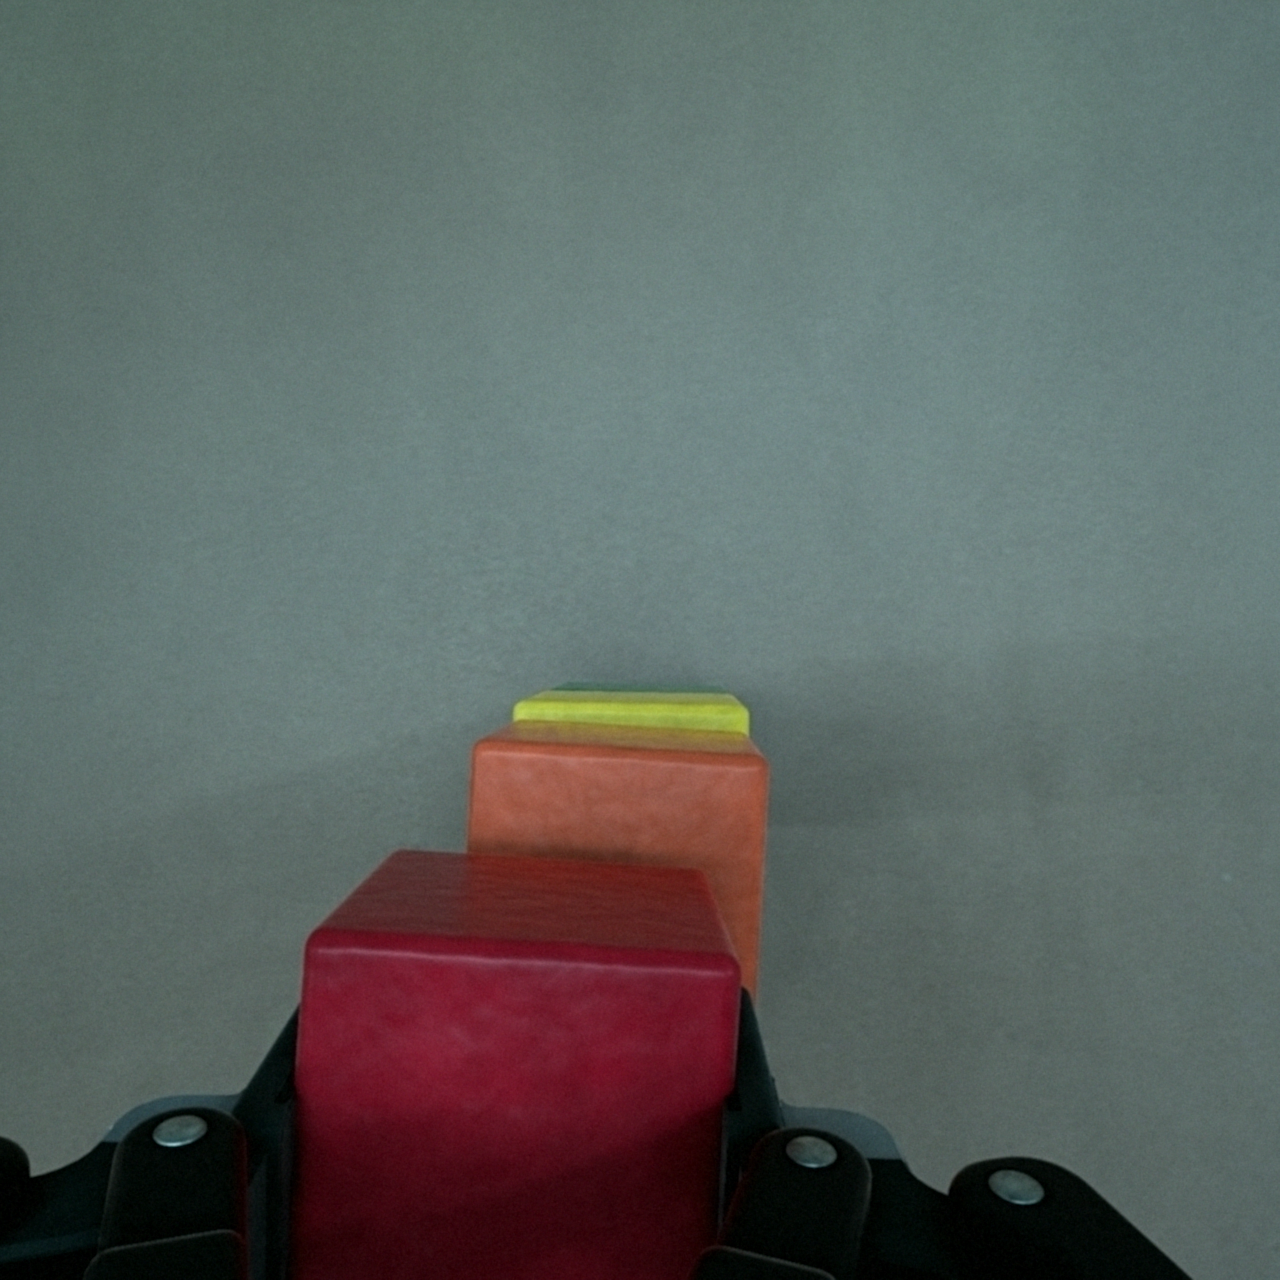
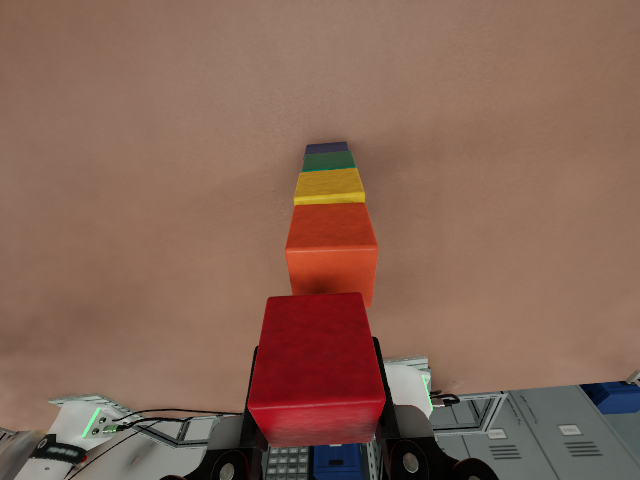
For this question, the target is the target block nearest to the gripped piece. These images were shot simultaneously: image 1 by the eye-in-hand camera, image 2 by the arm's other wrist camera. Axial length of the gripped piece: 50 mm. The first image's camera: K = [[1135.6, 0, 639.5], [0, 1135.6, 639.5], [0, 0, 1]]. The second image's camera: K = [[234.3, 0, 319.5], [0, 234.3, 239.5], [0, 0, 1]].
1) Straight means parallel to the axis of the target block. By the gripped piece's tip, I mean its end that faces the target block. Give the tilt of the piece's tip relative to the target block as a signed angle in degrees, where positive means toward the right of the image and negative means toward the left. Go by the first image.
-3°
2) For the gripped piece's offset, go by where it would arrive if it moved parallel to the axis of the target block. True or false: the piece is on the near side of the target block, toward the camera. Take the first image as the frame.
False
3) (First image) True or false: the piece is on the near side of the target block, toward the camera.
False
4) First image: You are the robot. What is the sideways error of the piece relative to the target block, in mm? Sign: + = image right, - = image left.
-5.9 mm
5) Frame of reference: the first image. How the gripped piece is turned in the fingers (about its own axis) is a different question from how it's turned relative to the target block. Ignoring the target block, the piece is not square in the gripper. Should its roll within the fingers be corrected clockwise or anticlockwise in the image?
Anticlockwise
